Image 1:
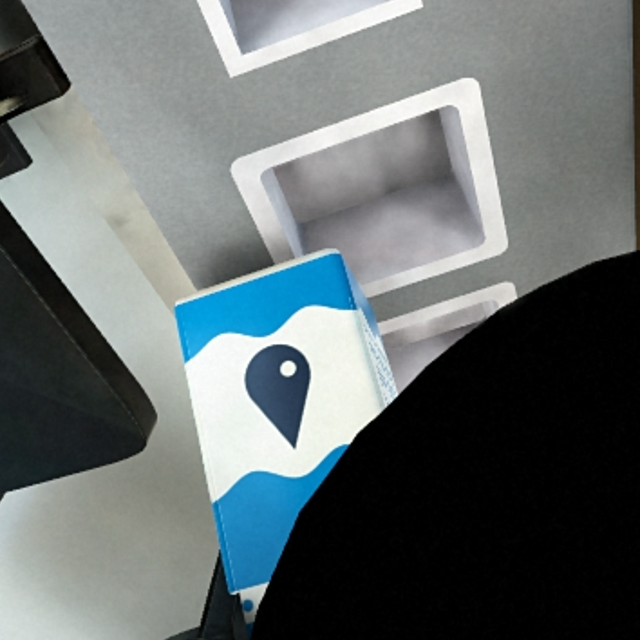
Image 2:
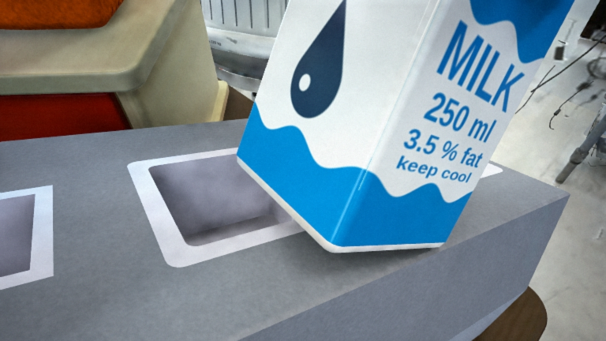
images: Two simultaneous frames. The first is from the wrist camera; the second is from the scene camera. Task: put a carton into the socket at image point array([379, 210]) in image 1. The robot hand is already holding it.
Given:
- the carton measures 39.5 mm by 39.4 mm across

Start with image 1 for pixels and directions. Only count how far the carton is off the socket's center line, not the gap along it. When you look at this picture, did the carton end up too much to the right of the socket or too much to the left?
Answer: left

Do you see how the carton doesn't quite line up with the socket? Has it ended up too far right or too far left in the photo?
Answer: It's ended up too far left.

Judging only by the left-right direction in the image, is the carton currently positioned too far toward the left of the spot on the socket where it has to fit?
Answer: Yes

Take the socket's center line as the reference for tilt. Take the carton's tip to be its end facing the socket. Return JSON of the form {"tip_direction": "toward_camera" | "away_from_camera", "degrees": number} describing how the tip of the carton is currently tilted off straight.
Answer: {"tip_direction": "toward_camera", "degrees": 19}

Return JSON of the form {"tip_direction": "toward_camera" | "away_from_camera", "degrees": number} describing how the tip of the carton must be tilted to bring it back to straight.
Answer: {"tip_direction": "away_from_camera", "degrees": 19}

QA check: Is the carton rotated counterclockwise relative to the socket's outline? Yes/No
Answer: Yes

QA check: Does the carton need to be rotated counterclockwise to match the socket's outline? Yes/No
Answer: No

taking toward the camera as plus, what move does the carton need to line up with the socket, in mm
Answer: +13.1 mm

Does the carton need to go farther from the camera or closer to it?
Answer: Closer to the camera, by 13.1 mm.

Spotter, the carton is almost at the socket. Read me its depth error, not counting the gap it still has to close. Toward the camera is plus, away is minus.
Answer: -13.1 mm

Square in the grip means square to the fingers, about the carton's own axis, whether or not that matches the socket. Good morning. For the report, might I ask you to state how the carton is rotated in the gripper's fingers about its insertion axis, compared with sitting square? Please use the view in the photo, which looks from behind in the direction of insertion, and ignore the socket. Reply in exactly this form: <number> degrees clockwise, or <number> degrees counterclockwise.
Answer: 2 degrees counterclockwise

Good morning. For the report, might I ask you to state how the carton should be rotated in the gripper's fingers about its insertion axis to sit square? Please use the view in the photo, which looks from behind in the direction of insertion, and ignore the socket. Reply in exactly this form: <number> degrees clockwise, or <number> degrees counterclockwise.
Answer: 2 degrees clockwise

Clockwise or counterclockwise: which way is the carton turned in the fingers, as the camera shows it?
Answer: counterclockwise
